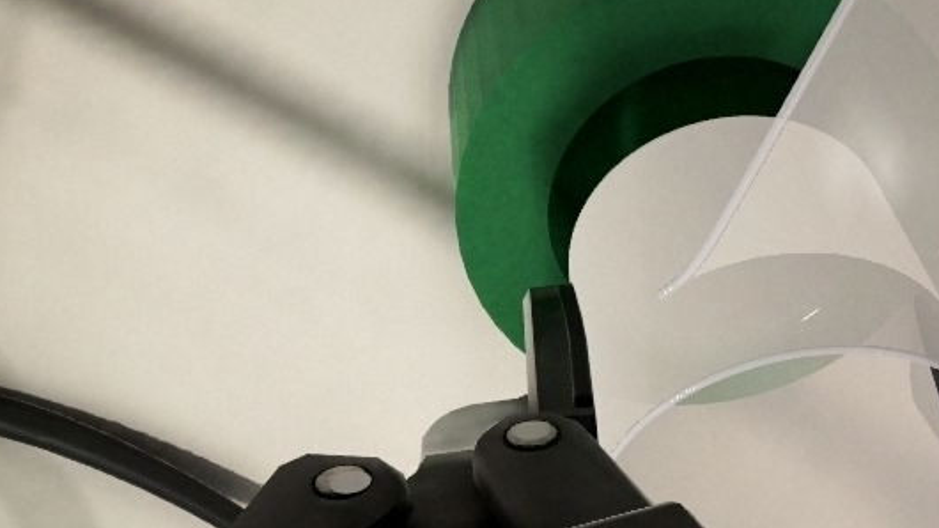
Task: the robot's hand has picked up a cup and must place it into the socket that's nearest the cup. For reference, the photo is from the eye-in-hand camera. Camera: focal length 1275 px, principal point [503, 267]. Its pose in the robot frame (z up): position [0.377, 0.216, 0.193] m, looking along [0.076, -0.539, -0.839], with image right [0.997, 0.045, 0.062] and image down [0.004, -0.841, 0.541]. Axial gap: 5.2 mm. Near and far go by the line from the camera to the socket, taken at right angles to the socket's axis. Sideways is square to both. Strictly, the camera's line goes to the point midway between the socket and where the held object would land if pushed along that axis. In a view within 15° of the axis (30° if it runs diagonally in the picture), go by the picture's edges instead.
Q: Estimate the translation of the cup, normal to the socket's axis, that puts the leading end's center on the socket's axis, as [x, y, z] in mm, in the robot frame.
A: [-1.0, 2.1, 0.0]
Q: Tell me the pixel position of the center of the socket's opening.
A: [710, 208]
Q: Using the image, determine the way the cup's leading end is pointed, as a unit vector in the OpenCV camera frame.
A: [-0.05, -0.63, 0.77]
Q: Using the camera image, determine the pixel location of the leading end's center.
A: [722, 239]
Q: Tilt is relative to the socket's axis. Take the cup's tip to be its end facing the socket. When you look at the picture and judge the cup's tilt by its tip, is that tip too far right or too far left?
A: The tip is too far right.
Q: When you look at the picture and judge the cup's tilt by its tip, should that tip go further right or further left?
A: The tip should go further left.
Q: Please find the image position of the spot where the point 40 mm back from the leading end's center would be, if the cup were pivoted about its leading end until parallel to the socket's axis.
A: [795, 422]
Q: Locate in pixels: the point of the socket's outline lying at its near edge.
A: [656, 70]
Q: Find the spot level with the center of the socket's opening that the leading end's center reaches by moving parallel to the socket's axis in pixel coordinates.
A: [715, 220]
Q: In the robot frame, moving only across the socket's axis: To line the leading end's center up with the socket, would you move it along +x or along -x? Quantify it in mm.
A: -x, 1 mm
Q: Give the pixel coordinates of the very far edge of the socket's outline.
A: [758, 328]
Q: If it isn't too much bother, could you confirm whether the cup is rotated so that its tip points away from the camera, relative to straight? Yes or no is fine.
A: No
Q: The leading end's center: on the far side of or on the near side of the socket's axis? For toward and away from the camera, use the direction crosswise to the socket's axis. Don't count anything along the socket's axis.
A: Far side
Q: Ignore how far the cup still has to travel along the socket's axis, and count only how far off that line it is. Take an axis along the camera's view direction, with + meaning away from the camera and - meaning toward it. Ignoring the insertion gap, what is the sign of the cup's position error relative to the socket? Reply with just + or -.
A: +
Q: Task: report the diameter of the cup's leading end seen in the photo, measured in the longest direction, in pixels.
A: 310 px
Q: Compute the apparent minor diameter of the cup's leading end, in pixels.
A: 234 px
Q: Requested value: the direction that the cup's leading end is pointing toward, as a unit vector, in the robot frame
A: [0.00, 0.12, -0.99]
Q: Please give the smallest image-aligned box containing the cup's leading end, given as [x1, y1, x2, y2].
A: [571, 110, 875, 350]
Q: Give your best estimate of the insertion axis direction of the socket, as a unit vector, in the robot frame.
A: [0.00, 0.00, -1.00]
